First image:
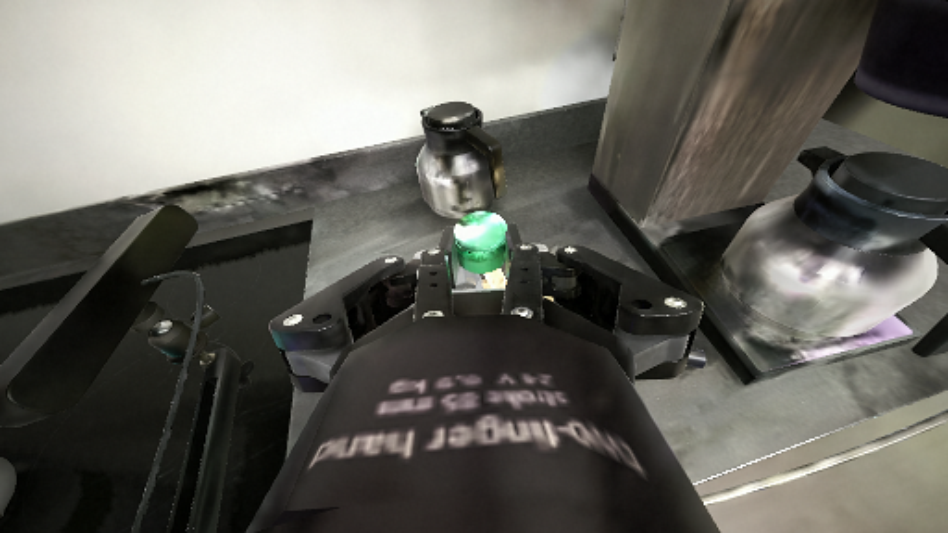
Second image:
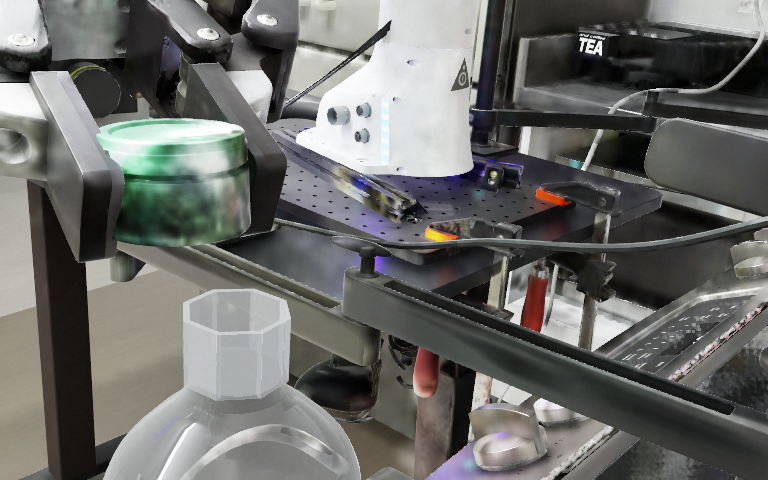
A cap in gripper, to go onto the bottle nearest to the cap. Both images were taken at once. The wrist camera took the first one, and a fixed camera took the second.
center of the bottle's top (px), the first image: (462, 280)
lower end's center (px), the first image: (482, 253)
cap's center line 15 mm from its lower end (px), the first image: (480, 236)
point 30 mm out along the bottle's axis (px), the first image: (456, 247)
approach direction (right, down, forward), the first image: [0.08, 0.67, 0.73]
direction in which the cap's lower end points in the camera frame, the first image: [0.08, 0.62, 0.78]
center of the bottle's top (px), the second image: (236, 310)
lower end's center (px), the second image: (176, 225)
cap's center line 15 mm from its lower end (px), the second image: (173, 154)
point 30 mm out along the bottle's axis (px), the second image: (237, 183)
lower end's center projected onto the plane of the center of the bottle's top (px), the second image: (177, 323)
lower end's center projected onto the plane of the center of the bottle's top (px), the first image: (484, 278)
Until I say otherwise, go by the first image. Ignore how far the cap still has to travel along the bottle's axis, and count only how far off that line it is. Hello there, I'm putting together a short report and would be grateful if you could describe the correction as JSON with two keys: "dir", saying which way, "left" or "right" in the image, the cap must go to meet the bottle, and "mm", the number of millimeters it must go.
{"dir": "left", "mm": 14.2}
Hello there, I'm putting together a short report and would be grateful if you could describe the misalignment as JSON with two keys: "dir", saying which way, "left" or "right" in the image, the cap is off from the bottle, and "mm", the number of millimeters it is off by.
{"dir": "right", "mm": 14.2}
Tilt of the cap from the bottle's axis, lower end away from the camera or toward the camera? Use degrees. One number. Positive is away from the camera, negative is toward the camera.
4
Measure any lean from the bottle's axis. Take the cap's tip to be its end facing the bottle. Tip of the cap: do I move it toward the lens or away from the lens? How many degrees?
Toward the lens, 4°
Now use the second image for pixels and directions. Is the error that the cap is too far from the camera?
No
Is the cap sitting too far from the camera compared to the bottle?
No
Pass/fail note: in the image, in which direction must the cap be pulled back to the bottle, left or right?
Right
